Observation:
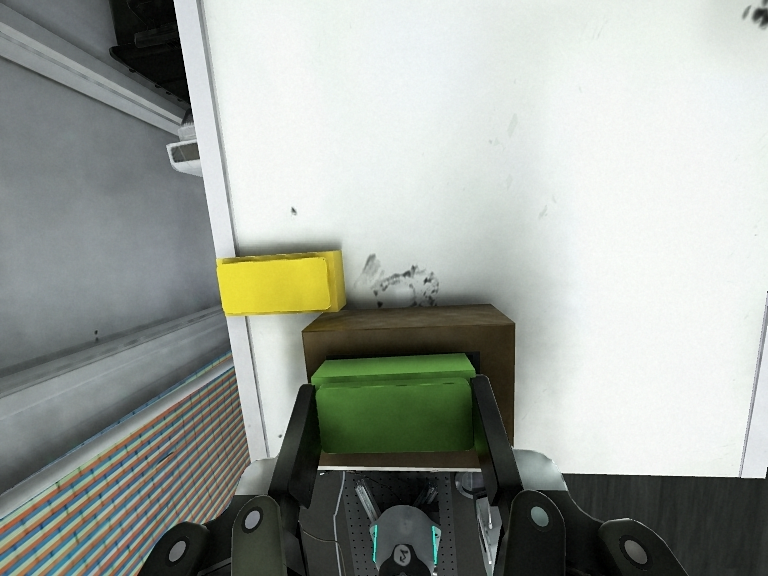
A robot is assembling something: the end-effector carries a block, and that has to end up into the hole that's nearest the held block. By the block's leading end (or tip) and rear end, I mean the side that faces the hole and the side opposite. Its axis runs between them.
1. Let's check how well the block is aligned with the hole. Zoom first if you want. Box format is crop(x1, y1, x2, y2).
crop(260, 170, 580, 490)
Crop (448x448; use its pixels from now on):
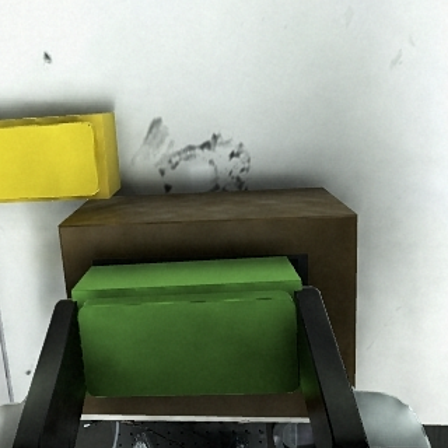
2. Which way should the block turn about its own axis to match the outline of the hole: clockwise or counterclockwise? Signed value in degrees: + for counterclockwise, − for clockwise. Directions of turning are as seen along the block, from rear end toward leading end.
-1
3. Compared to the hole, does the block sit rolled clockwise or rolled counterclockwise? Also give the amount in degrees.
counterclockwise, 1°
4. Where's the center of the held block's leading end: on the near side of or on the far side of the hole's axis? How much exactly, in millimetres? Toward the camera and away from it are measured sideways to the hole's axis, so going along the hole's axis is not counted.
near side, 0.6 mm
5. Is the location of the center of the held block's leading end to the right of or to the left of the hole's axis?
left
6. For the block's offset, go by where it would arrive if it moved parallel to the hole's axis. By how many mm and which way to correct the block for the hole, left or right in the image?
3.1 mm right
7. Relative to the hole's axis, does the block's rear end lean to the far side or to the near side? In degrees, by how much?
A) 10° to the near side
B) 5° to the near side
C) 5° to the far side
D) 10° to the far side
B
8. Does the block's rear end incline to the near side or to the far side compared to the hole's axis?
near side
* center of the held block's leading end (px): (190, 308)
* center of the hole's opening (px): (199, 306)
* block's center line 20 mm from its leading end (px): (187, 341)
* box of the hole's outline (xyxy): [101, 258, 299, 350]
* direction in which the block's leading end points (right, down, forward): [0.08, -0.09, 0.99]
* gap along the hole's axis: 2.4 mm
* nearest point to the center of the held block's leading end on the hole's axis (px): (199, 310)
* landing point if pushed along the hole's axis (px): (190, 304)
